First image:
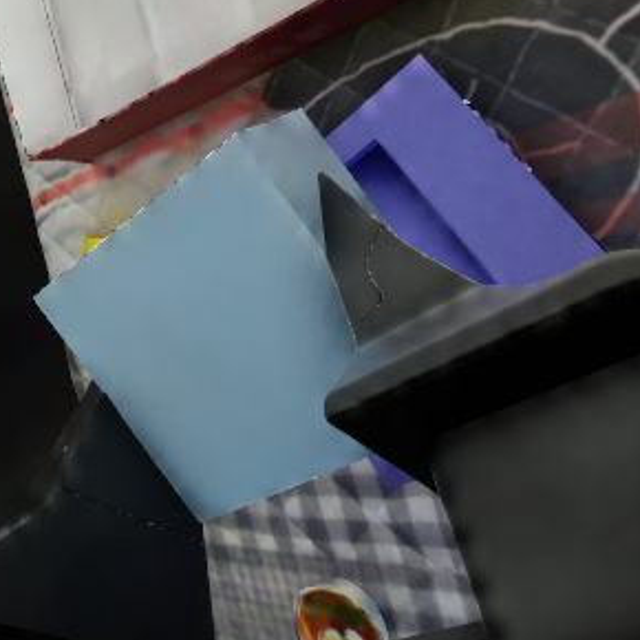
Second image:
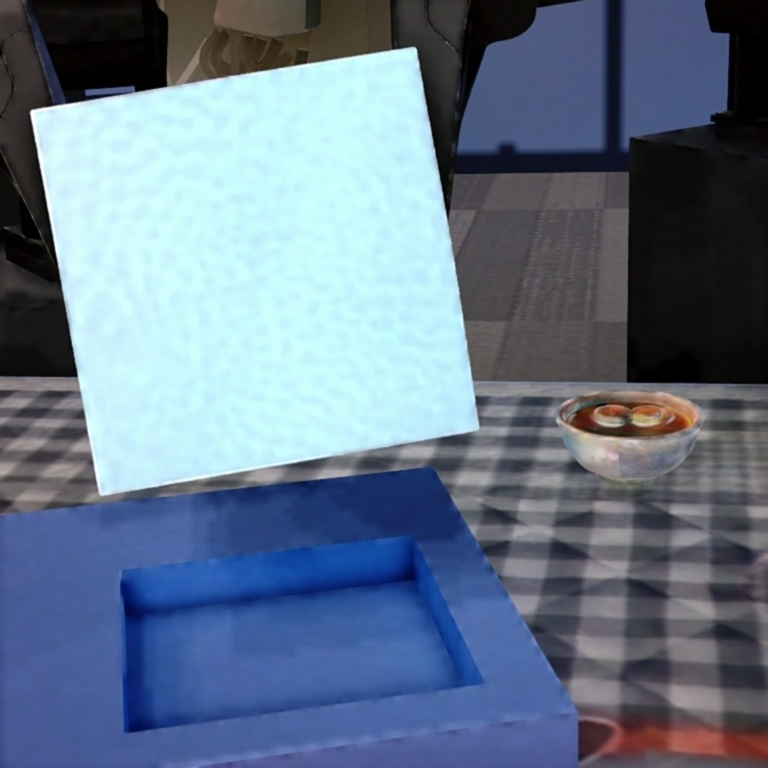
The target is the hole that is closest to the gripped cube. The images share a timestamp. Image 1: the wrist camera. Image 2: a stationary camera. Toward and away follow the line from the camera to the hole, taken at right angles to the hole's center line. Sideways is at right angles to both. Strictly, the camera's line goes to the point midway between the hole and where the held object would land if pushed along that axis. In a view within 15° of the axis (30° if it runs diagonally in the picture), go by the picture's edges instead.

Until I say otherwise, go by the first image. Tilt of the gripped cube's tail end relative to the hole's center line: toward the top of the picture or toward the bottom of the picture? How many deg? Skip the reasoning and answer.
Down, 14 degrees
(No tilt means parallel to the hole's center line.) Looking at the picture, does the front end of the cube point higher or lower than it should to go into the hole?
higher
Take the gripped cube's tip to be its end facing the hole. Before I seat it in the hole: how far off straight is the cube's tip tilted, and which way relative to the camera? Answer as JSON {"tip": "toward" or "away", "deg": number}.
{"tip": "away", "deg": 7}
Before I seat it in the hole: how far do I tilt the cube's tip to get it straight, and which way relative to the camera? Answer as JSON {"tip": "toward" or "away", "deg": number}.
{"tip": "toward", "deg": 7}
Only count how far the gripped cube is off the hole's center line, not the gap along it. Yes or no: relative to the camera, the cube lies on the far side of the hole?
Yes
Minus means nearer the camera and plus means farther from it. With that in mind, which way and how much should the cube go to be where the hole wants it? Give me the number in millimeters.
-5 mm
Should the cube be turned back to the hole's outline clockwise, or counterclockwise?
counterclockwise
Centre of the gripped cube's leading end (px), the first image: [282, 249]
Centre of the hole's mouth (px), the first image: [362, 262]
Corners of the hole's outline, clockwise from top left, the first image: [253, 240], [375, 137], [504, 292], [350, 380]
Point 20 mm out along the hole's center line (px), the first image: [343, 274]
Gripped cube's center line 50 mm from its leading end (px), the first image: [230, 330]
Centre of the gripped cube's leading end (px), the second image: [291, 443]
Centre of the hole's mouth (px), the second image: [286, 621]
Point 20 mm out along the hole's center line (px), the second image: [279, 527]
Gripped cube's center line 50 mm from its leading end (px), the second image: [241, 157]
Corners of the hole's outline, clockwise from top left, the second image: [119, 570], [412, 535], [486, 683], [123, 733]
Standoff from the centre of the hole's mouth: 43 mm
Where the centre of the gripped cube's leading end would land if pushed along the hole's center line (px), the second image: [306, 659]
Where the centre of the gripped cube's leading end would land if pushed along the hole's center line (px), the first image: [332, 231]
